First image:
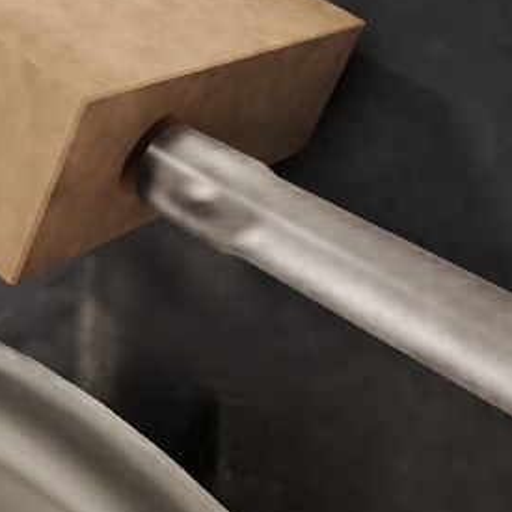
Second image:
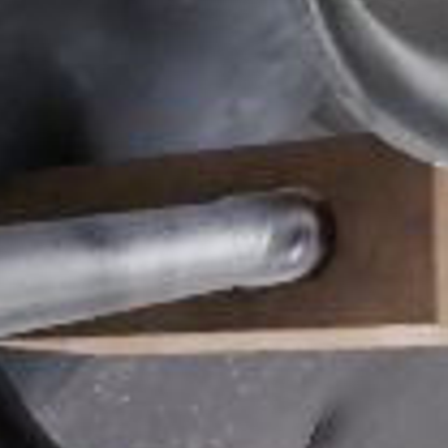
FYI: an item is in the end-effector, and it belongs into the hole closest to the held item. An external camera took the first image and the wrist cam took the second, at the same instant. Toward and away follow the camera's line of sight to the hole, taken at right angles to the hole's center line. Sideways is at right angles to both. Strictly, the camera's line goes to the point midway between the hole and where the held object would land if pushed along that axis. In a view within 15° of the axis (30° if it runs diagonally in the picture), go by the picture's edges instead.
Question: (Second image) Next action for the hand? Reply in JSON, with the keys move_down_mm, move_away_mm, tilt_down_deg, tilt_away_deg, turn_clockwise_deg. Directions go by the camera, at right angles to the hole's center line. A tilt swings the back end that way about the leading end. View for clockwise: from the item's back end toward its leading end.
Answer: {"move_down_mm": -0.3, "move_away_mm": 0.5, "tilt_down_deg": -9, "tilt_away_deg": 10, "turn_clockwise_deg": 0}
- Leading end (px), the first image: (168, 168)
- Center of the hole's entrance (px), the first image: (152, 157)
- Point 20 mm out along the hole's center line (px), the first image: (268, 241)
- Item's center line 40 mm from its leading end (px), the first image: (436, 314)
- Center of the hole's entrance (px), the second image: (293, 232)
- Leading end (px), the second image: (284, 232)
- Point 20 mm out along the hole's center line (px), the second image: (217, 215)
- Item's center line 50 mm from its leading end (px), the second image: (106, 258)
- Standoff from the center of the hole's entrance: 3.0 mm
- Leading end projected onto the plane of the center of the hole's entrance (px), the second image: (295, 235)
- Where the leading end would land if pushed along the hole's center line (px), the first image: (151, 156)
